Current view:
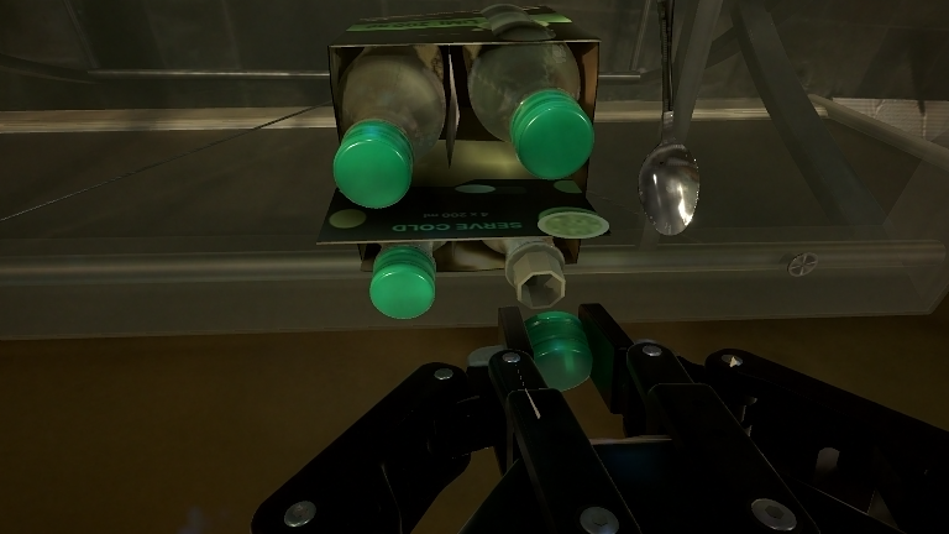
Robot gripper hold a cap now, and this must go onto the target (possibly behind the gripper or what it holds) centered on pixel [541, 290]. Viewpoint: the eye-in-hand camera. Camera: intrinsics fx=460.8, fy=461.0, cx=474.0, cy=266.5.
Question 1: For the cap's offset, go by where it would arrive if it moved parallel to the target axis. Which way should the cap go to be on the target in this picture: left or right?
right
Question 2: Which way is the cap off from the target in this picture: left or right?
left
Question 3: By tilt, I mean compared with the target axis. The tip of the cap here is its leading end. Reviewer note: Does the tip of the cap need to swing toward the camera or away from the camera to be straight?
The tip needs to swing 7° away from the camera.
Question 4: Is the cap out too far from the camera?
Yes
